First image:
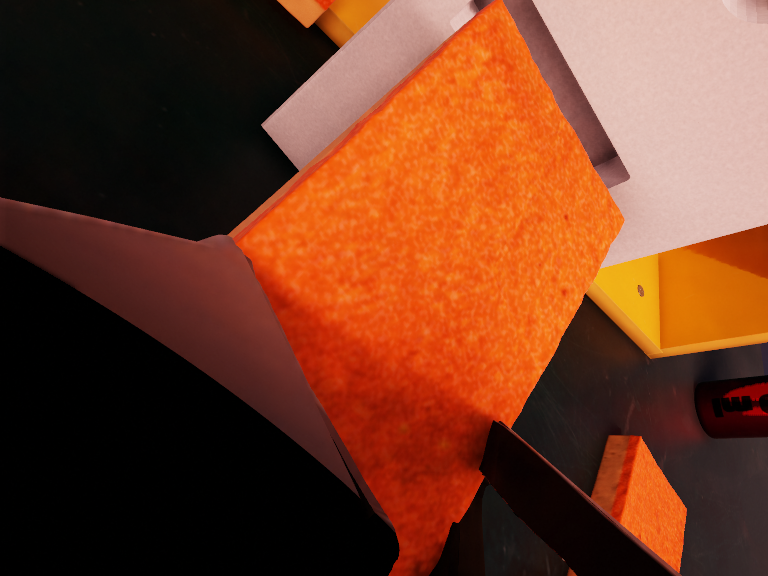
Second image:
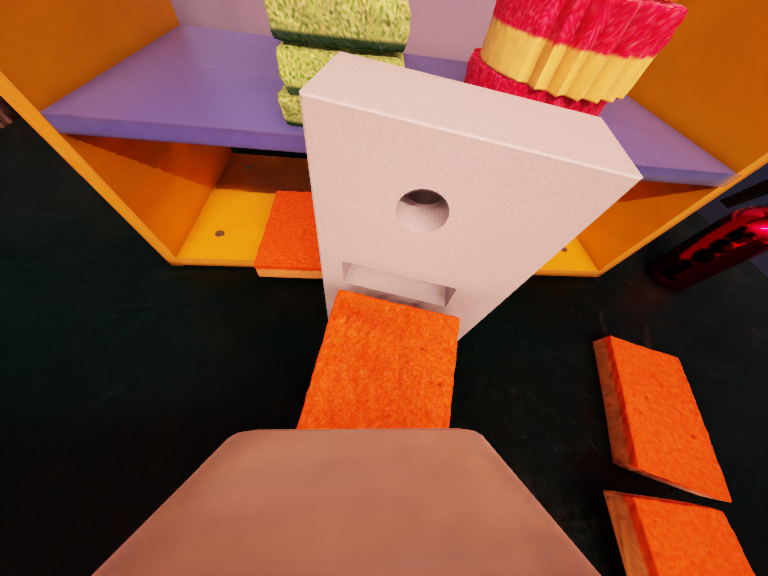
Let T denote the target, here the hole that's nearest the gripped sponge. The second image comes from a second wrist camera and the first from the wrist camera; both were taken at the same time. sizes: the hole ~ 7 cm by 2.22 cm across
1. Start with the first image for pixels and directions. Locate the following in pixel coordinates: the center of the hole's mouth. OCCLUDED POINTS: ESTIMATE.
x=541, y=101
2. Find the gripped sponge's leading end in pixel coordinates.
x=539, y=132
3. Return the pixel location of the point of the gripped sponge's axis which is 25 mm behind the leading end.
x=496, y=186
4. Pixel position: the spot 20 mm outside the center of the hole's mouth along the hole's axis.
x=523, y=133
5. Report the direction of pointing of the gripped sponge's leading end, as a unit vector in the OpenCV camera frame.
[0.57, -0.69, 0.45]
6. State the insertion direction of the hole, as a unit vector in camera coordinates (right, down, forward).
[0.44, -0.66, 0.61]
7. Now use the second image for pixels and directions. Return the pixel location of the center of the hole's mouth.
x=397, y=285
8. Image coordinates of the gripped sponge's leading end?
x=398, y=307
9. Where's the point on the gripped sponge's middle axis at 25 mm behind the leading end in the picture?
x=389, y=350
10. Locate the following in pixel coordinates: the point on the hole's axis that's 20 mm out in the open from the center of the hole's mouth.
x=391, y=313
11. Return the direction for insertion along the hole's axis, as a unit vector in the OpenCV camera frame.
[0.19, -0.82, 0.55]
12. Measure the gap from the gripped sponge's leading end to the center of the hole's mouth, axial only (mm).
16 mm
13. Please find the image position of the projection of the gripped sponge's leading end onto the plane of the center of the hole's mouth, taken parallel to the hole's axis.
x=402, y=285
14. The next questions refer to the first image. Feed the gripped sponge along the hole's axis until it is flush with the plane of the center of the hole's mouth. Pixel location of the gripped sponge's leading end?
x=552, y=106
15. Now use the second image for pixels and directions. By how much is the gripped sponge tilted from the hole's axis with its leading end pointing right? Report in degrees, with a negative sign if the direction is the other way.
+1
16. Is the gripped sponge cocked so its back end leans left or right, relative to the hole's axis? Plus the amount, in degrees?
left, 1°
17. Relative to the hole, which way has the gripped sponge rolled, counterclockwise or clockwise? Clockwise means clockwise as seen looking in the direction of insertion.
clockwise
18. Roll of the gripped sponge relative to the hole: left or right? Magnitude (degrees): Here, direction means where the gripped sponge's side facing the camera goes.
right, 2°
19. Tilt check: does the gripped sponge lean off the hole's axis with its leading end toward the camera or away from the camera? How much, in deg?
toward, 12°
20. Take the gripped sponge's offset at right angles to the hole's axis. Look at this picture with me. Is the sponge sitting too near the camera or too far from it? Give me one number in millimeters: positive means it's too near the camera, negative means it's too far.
+2 mm
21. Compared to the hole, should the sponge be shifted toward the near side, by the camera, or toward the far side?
Toward the far side, 2 mm.
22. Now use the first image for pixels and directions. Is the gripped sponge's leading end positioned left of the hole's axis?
no
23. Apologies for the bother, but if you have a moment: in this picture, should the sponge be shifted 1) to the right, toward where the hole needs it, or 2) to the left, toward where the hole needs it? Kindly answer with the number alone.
2
